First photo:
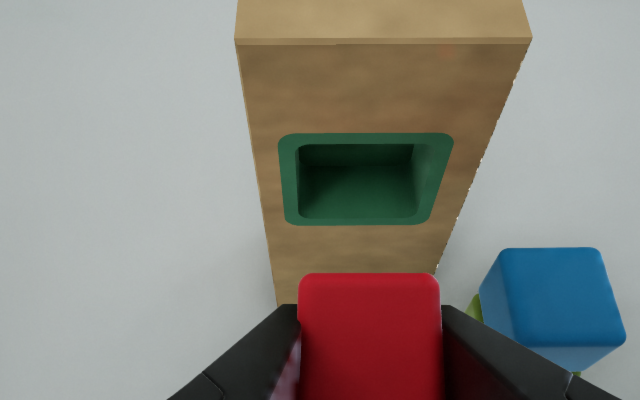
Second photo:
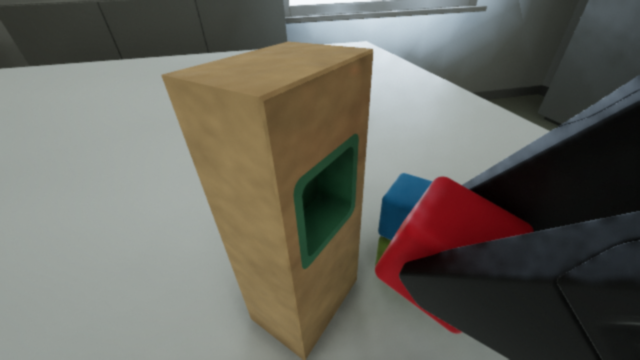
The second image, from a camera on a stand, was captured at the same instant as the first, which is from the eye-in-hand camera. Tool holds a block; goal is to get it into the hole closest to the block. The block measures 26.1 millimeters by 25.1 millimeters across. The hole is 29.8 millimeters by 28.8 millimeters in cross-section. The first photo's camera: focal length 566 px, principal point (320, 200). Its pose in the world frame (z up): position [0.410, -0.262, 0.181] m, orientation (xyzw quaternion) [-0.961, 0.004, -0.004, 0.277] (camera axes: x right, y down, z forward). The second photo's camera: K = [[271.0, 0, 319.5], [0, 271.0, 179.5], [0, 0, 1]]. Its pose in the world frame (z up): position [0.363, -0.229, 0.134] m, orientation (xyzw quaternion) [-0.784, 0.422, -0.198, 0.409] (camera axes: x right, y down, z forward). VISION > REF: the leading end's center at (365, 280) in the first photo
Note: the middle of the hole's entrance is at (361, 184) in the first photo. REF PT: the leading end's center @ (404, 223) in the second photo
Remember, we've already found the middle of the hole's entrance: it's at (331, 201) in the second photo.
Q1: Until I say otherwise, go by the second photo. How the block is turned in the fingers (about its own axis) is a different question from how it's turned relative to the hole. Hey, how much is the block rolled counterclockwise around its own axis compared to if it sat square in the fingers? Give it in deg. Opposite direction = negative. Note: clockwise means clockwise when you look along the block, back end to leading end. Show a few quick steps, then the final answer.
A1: Across its leading end, its midline runs from (385, 253) to (419, 198)
Square in the fingers, that would run from (386, 252) to (418, 199)
So it's rolled about 2° counterclockwise
So: 2
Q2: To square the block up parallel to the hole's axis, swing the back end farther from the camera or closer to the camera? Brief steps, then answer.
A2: If it were straight, the block would be seen about 81° from end-on
It's seen about 92° from end-on
Its back end leans 92 - 81 = 11° farther from the camera, so its leading end points closer to the camera
So: closer
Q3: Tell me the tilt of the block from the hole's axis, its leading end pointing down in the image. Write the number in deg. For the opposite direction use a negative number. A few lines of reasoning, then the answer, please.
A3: Leading end at (404, 223)
10 mm back along its center line: (437, 244)
If it were straight, that would be at (441, 238)
The difference has a component of 8.0 px down in the image
At about 3.77 px/mm, that's 8.0 / 3.77 = 2.1 mm
Its back end leans asin(2.1 / 10) = 12° that way, so its leading end points up in the image
So: -12
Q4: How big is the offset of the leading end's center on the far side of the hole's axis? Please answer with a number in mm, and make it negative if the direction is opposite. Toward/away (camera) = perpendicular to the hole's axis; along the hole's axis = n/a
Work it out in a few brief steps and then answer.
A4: The second photo: leading end at (404, 223), hole at (331, 201)
The first photo: leading end at (365, 280), hole at (361, 184)
Let g be the gap along the axis, d the offset away from the second photo's camera, and s the offset downward in the second photo
s ≈ -2.0 mm
In the second photo it looks 21.2 mm out along the axis: 0.91 g + 0.41 d + 0.01 s = 21.2
In the first photo it looks -0.2 mm across the axis (right is positive): 0.64 d - 0.77 s = -0.2
Solving: g = 24.5 mm, d = -2.7 mm
So: -2.7
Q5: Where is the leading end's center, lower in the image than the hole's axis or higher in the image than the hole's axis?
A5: higher
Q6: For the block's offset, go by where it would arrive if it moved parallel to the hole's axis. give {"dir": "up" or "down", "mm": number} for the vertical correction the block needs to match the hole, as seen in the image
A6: {"dir": "down", "mm": 2.0}
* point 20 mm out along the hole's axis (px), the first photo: (365, 266)
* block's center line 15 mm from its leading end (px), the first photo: (366, 359)
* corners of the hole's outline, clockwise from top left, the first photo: (294, 144), (437, 143), (415, 218), (298, 218)
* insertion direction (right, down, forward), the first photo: [-0.01, -0.85, 0.53]
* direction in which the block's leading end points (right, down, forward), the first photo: [0.00, -0.96, 0.26]
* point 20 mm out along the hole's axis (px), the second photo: (388, 224)
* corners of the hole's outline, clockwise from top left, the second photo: (301, 188), (353, 143), (351, 209), (308, 259)
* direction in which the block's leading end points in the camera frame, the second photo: [-0.79, -0.53, 0.29]
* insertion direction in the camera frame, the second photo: [-0.82, -0.31, 0.47]
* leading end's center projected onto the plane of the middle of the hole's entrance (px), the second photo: (330, 194)
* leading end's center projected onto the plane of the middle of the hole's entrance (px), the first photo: (359, 176)
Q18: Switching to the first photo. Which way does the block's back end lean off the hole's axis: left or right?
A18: left
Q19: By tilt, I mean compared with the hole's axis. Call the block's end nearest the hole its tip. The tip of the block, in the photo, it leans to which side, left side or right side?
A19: right
